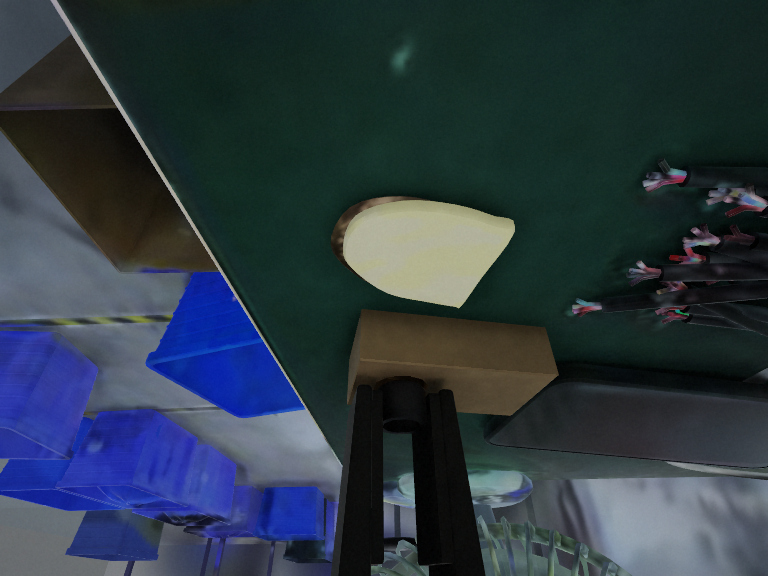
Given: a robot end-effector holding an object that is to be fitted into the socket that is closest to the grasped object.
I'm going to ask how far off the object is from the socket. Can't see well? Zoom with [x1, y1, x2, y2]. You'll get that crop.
[350, 320, 470, 440]
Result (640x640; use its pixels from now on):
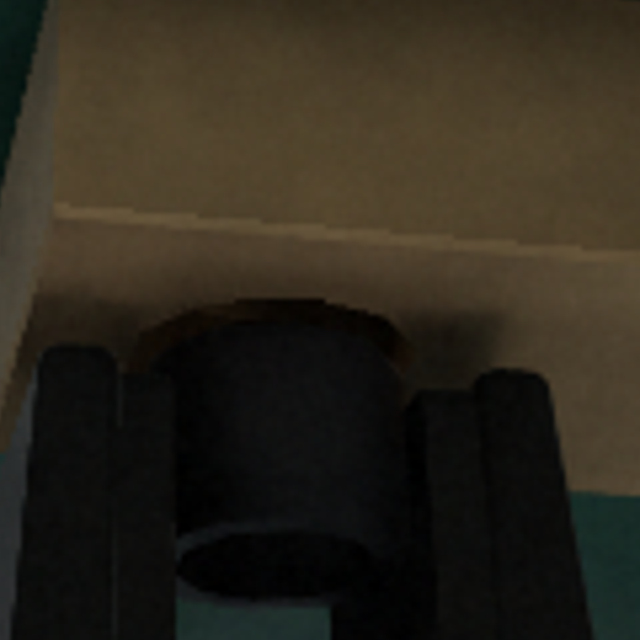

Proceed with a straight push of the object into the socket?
Not yet. Shift the object 4 mm away from the camera. Then slide it straight in.

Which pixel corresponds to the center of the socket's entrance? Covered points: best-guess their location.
(272, 360)

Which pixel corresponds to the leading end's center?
(268, 376)

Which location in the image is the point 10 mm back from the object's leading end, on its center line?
(275, 552)

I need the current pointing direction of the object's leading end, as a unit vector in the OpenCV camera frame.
[-0.02, -0.79, 0.61]

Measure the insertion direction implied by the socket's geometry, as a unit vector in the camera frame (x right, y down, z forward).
[0.00, -0.79, 0.61]

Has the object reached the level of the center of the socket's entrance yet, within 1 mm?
No

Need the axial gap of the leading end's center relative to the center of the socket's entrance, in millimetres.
3 mm

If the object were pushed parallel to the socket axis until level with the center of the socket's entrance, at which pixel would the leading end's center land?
(267, 332)

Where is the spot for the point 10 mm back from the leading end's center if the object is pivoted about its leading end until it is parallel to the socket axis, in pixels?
(273, 552)
